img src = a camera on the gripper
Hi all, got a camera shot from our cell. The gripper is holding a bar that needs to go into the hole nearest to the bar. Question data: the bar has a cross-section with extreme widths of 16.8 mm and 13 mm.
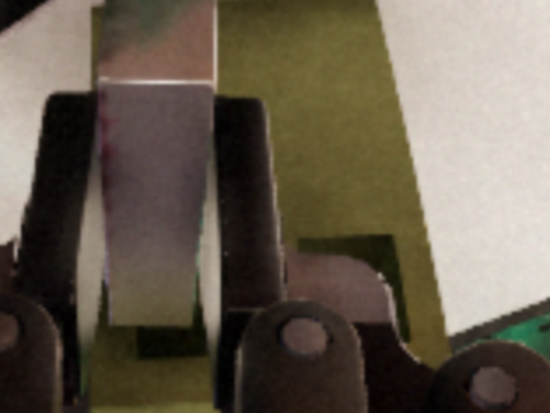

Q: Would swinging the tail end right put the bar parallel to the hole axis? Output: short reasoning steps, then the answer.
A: Leading end at (152, 281)
50 mm back along its center line: (156, 75)
If it were straight, that would be at (132, 80)
The difference has a component of 24.6 px right
At about 8.46 px/mm, that's 24.6 / 8.46 = 2.9 mm
Its tail end leans asin(2.9 / 50) = 3° that way, so its leading end points left
So: No
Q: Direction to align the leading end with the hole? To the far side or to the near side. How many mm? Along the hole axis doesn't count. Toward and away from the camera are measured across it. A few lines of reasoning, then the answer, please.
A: Leading end at (152, 281), hole at (178, 299)
Gap along the axis ≈ 3.5 mm
Pushed straight in, it lands at (153, 291)
Its miss has a component of 10.2 px to the far side
Scale that way ≈ 5.45 px/mm
Offset = 10.2 / 5.45 = 1.9 mm
So: Near side, 1.9 mm
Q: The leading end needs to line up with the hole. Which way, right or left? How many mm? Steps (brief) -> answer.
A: Leading end at (152, 281), hole at (178, 299)
Gap along the axis ≈ 3.5 mm
Pushed straight in, it lands at (153, 291)
Its miss has a component of 24.0 px left
Scale that way ≈ 6.15 px/mm
Offset = 24.0 / 6.15 = 3.9 mm
So: Right, 3.9 mm
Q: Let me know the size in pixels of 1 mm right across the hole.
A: 6.2
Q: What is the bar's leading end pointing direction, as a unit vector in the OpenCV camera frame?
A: [-0.01, 0.56, 0.83]
